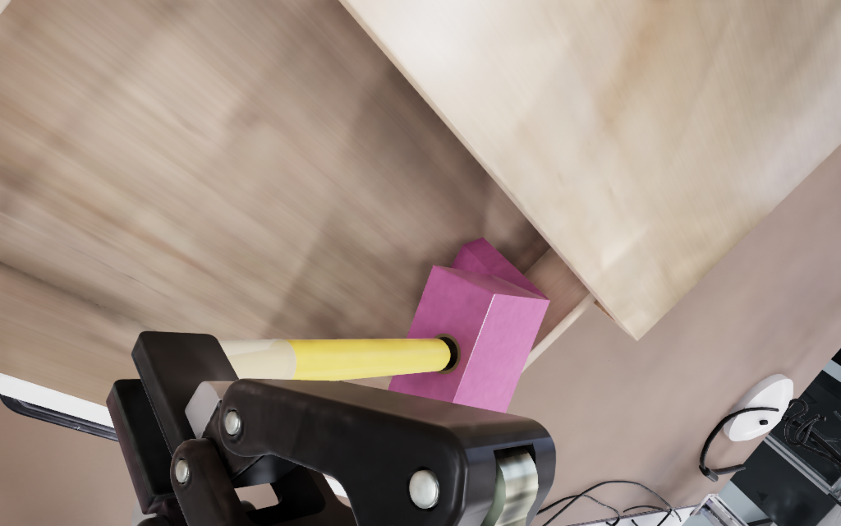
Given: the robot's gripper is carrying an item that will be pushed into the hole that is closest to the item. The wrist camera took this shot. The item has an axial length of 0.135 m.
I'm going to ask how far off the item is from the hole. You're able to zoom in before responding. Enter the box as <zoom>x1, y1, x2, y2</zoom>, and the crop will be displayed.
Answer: <zoom>370, 300, 480, 410</zoom>
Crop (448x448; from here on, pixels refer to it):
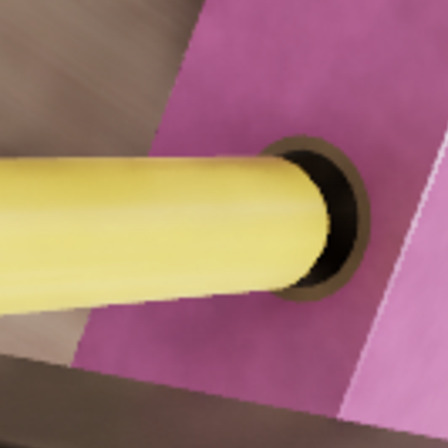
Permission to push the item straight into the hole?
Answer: Yes. It's lined up and straight, so slide it straight in.
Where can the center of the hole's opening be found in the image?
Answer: [300, 218]
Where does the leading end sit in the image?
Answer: [284, 222]
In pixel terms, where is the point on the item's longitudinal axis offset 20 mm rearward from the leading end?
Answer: [180, 229]
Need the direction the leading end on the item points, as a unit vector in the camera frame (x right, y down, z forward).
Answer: [0.58, 0.09, 0.81]
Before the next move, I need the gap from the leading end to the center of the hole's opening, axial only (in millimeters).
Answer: 4
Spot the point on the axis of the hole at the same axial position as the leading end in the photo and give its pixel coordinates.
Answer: [281, 219]
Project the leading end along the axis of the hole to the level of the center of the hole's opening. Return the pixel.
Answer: [303, 221]
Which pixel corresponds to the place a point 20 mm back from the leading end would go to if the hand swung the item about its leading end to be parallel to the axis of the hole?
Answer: [178, 227]
